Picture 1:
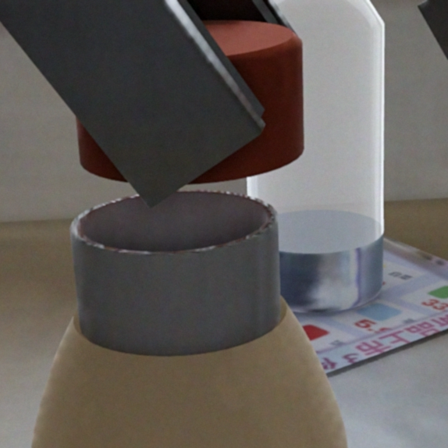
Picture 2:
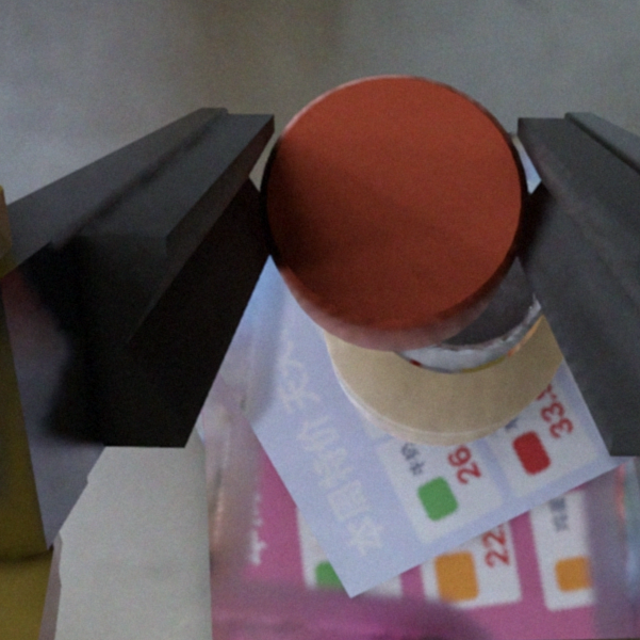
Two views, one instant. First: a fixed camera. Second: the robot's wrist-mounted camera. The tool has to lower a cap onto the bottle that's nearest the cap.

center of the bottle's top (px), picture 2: [459, 258]
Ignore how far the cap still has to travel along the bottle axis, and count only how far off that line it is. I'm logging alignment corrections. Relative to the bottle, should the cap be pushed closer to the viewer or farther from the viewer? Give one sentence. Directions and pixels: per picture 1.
It should be pushed closer to the viewer.
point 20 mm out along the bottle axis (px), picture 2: [468, 224]
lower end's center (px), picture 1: [191, 151]
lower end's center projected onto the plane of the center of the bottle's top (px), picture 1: [194, 199]
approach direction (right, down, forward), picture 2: [0.04, 0.19, 0.98]
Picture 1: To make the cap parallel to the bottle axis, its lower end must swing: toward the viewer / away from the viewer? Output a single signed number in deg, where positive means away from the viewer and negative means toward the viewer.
0
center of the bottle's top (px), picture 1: [173, 219]
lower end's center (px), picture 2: [393, 235]
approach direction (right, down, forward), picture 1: [0.07, 0.92, 0.38]
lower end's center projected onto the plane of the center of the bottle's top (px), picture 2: [393, 249]
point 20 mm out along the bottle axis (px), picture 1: [165, 105]
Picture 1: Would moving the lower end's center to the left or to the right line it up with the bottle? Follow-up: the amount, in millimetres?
left, 4 mm
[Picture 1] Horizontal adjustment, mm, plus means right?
-4 mm
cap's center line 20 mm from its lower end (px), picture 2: [393, 195]
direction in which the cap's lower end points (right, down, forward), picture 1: [0.06, 0.92, 0.38]
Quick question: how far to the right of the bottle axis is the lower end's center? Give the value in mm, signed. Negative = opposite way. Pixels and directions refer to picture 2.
-12
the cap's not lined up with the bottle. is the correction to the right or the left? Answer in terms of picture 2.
to the right
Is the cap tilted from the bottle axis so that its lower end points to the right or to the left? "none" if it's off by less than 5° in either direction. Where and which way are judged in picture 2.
none
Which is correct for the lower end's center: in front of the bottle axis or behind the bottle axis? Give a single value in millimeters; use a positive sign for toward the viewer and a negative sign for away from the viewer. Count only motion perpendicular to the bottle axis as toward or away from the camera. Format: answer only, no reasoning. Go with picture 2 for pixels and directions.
0
